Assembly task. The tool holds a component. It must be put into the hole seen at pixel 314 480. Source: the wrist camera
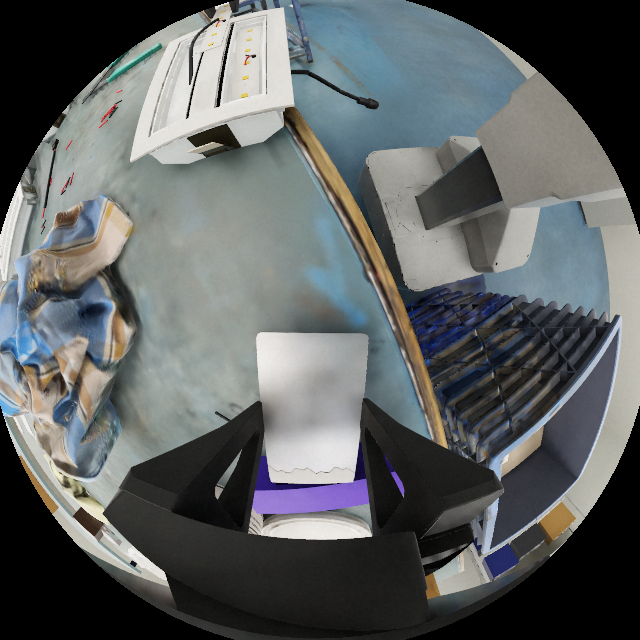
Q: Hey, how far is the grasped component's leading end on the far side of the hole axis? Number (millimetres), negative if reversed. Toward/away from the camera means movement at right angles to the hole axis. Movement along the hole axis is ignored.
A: -8
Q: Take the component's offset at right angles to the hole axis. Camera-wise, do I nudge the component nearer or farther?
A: farther
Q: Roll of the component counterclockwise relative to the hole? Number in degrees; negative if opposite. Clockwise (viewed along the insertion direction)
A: +1
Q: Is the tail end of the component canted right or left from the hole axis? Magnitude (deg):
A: 13° right
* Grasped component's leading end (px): (312, 482)
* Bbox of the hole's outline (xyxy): [275, 472, 354, 485]
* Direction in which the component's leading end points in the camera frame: [-0.02, 0.99, 0.13]
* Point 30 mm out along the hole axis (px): (303, 449)
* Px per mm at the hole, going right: 1.5
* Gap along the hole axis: 7 mm
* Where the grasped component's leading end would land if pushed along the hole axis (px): (314, 489)
